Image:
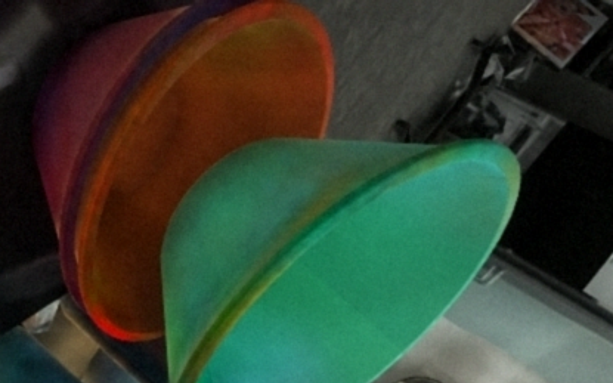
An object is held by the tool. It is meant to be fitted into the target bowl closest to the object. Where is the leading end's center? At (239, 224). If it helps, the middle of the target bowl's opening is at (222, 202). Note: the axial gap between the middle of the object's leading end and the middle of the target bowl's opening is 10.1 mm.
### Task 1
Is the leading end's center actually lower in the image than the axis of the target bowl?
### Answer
Yes
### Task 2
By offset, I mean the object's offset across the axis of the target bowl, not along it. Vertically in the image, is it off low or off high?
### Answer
Low
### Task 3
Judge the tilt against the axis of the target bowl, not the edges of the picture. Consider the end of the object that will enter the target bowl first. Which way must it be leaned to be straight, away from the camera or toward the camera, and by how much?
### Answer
Toward the camera, 11°
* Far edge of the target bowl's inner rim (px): (270, 238)
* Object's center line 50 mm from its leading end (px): (333, 324)
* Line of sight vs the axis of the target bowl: 61 deg
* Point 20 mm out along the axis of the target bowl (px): (265, 233)
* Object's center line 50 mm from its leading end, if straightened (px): (358, 309)
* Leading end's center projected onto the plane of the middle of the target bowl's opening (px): (218, 208)
